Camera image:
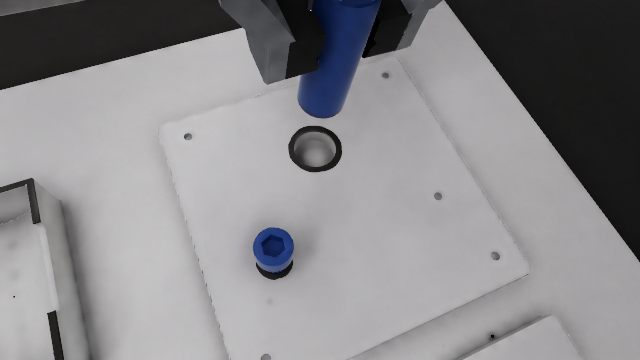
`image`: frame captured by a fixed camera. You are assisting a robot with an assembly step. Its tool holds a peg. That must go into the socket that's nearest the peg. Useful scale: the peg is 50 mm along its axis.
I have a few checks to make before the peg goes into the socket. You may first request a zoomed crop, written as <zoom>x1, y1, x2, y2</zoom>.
<zoom>180, 0, 470, 290</zoom>
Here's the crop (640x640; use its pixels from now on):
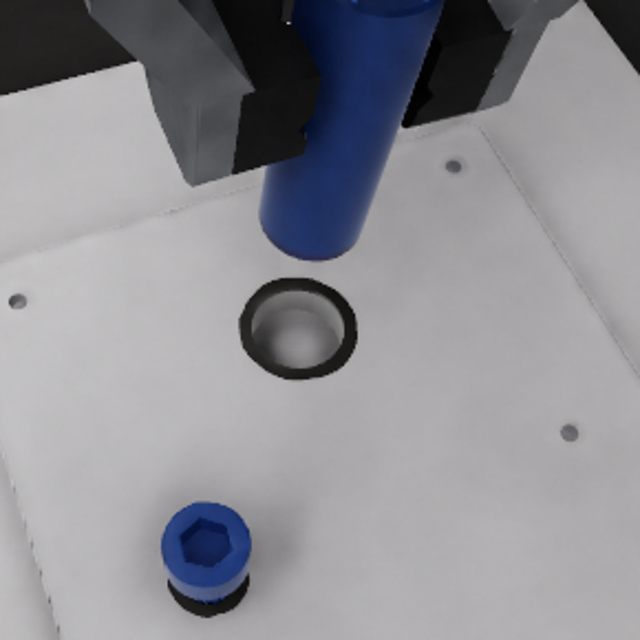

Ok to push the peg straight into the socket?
No. Swing the peg's back end 5 degrees to the left and 3 degrees away from the viewer, pivoting on its leading end. Then push it straight in.
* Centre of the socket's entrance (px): [297, 327]
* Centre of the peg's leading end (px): [310, 217]
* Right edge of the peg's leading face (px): [362, 226]
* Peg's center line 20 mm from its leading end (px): [332, 134]
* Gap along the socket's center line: 33.1 mm
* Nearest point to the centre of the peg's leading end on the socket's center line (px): [310, 218]
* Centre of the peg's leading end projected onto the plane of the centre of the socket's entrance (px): [298, 326]
